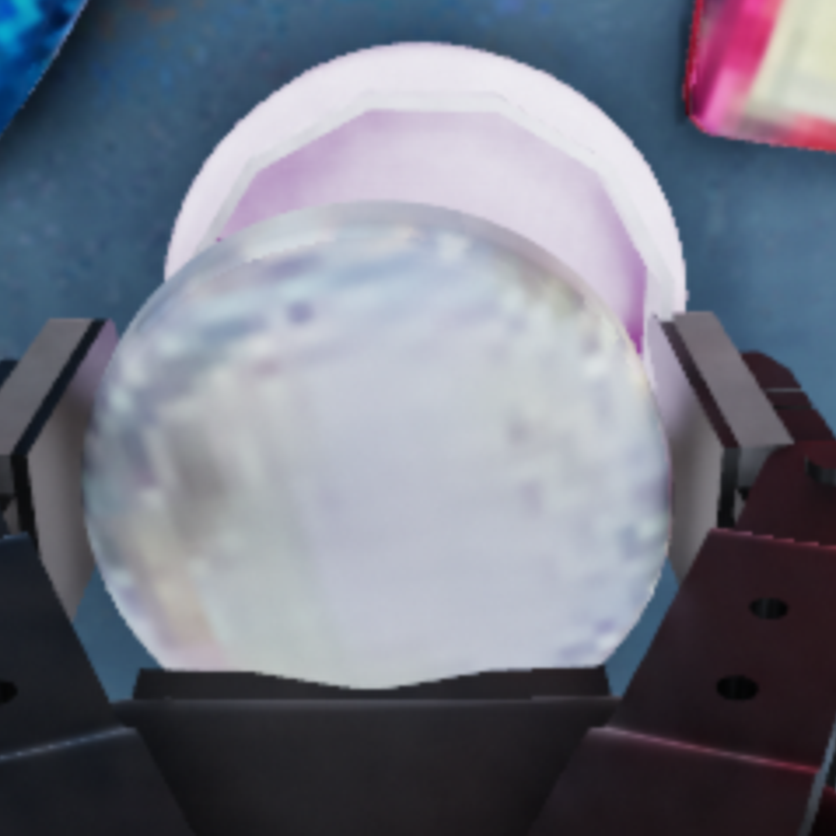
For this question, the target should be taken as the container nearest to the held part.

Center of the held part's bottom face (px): (378, 473)
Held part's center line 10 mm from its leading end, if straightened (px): (378, 509)
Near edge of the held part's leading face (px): (352, 198)
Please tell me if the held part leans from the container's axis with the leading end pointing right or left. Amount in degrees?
1° right
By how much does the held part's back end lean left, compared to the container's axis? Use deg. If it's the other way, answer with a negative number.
1
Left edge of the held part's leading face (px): (96, 487)
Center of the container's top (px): (427, 342)
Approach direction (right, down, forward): [-0.04, -0.11, 0.99]
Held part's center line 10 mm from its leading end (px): (377, 520)
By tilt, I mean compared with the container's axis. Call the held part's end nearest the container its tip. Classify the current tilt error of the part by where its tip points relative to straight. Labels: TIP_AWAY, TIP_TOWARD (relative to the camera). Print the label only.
TIP_TOWARD
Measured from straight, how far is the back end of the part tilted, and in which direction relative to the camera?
7°, away from the camera
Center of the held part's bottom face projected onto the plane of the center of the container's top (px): (377, 455)
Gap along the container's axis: 5.5 mm
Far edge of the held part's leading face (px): (401, 701)
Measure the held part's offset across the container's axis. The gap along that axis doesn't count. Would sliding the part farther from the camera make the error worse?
Yes
